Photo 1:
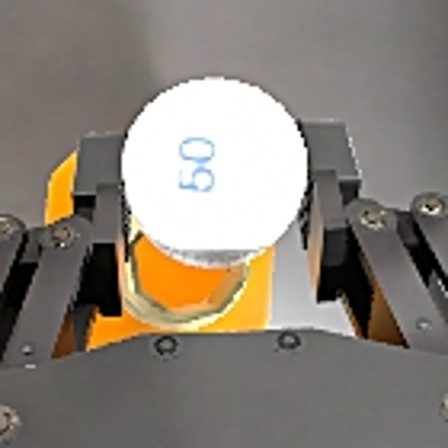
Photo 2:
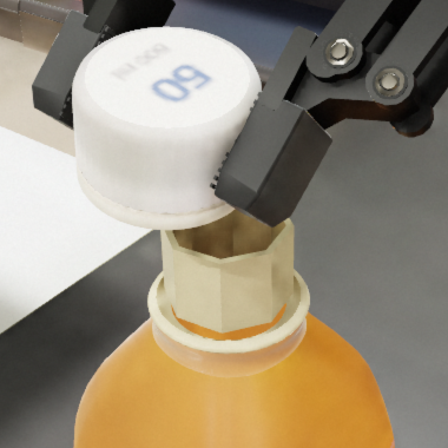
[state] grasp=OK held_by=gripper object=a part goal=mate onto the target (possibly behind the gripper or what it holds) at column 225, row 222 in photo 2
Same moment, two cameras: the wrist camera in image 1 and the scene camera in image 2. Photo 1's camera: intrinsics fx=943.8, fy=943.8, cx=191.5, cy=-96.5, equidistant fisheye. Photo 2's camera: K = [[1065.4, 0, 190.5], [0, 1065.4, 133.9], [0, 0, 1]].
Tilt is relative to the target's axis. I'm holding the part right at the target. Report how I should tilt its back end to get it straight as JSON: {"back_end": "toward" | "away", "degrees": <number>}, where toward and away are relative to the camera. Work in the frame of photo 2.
{"back_end": "away", "degrees": 9.9}
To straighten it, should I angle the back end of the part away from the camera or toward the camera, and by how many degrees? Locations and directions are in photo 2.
Away from the camera, 9.9 degrees
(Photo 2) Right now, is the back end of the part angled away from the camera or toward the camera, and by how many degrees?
Toward the camera, 9.9 degrees
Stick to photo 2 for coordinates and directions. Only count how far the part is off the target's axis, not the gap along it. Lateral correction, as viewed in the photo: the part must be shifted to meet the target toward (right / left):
Right
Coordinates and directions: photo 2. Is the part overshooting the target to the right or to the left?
left
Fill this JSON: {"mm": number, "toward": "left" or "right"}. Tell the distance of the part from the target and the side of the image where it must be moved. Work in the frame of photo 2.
{"mm": 10.7, "toward": "right"}
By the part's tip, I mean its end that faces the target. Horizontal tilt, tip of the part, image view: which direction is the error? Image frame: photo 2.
Left
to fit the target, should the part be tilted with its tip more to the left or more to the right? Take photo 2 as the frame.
right
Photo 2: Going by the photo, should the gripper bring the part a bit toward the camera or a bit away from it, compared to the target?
A bit away from the camera, 10.9 mm.
